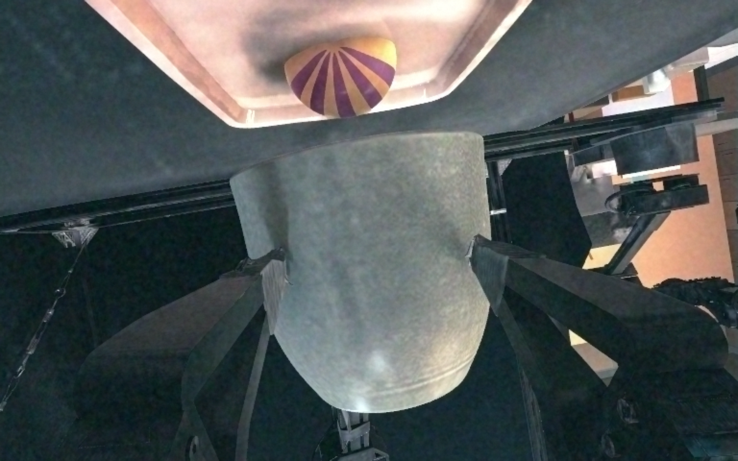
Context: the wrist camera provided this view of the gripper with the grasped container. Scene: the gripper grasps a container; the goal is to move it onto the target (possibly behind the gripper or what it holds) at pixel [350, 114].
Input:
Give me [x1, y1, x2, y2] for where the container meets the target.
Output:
[180, 20, 570, 410]
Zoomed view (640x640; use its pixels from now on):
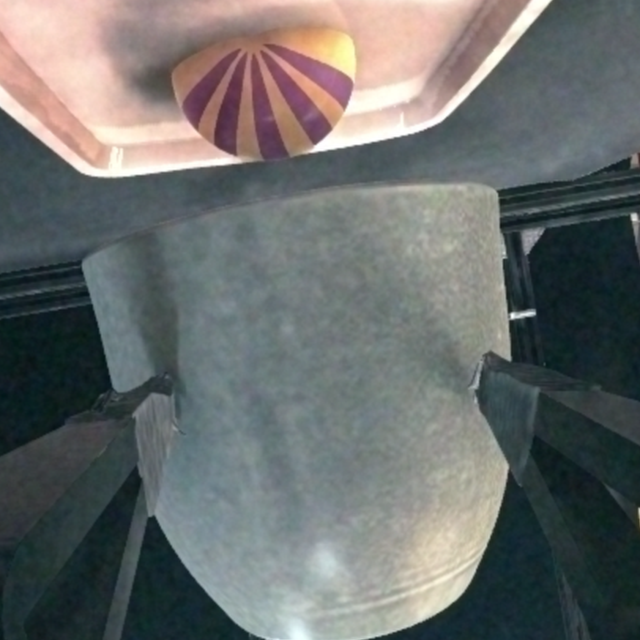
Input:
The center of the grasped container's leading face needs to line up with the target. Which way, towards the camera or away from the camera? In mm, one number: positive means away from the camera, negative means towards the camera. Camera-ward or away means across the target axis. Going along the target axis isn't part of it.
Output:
1.6
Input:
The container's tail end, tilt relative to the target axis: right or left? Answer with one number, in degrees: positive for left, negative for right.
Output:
0
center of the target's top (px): (279, 155)
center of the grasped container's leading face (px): (292, 232)
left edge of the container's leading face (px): (94, 265)
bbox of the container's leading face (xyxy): [83, 175, 495, 269]
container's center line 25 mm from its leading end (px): (305, 312)
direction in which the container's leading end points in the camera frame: [-0.16, -0.99, -0.02]
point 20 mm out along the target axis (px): (290, 219)
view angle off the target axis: 75 degrees
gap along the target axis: 24.5 mm
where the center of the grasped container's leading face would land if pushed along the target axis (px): (279, 154)
